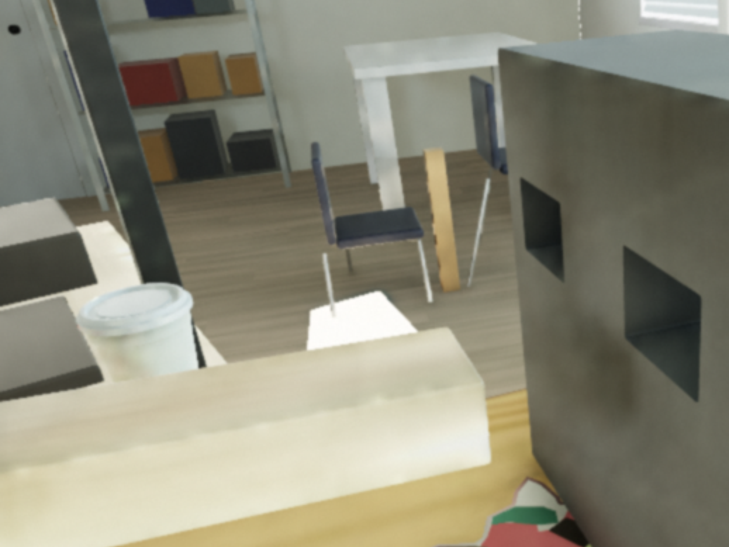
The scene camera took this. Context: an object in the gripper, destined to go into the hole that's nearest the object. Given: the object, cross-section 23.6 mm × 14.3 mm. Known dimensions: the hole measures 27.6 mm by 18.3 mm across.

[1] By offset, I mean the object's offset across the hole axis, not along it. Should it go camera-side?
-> Yes.

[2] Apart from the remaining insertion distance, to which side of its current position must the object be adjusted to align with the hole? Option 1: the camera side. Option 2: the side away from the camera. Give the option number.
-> 1

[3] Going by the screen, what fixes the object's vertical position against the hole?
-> Bring it higher

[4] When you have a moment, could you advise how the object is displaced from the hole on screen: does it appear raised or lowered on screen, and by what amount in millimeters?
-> Lowered, 5 mm

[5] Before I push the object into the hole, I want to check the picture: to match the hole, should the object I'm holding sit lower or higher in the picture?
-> higher

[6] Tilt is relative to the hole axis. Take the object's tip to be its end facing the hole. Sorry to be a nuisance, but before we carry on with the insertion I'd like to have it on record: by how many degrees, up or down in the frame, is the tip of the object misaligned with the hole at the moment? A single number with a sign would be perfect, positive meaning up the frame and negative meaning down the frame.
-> -2°

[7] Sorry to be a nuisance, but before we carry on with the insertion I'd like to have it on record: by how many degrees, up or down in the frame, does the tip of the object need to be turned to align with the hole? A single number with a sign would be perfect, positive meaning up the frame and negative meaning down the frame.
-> +2°
